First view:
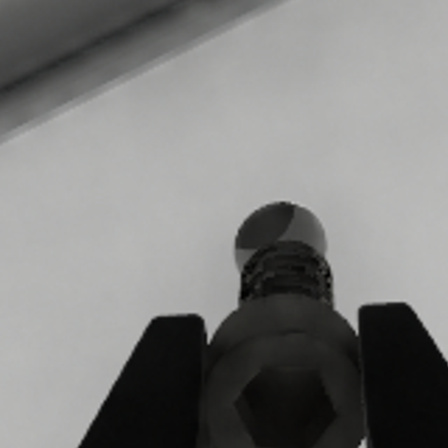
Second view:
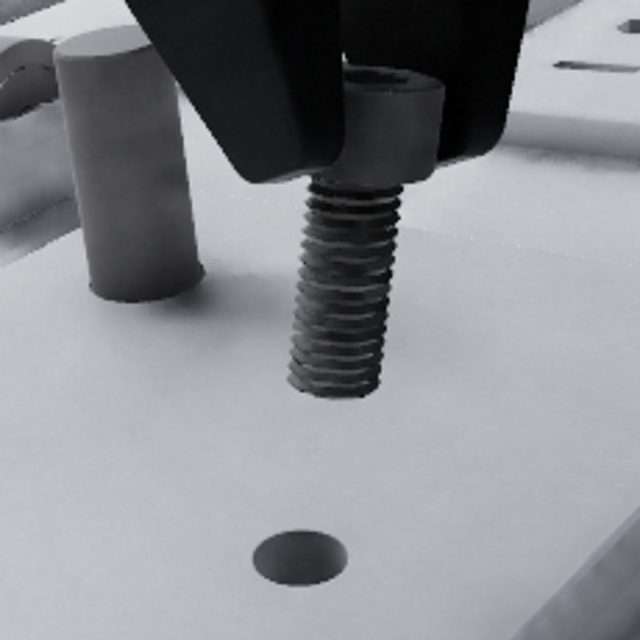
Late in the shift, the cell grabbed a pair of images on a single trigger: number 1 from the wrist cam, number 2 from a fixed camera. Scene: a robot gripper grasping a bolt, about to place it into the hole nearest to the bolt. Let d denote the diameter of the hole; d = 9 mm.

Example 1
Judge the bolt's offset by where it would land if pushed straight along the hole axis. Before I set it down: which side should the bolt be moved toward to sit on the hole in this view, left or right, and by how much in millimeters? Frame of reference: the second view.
Left, 5 millimeters
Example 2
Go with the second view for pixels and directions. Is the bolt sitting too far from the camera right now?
No
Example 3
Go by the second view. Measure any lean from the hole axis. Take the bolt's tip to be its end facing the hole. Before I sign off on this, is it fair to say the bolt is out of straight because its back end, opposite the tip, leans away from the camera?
Yes
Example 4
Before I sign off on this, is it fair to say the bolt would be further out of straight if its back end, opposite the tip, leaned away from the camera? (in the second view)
Yes
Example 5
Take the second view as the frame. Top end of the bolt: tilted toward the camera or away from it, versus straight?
Away
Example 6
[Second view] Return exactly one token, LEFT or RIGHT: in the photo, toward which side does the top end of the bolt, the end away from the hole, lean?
RIGHT
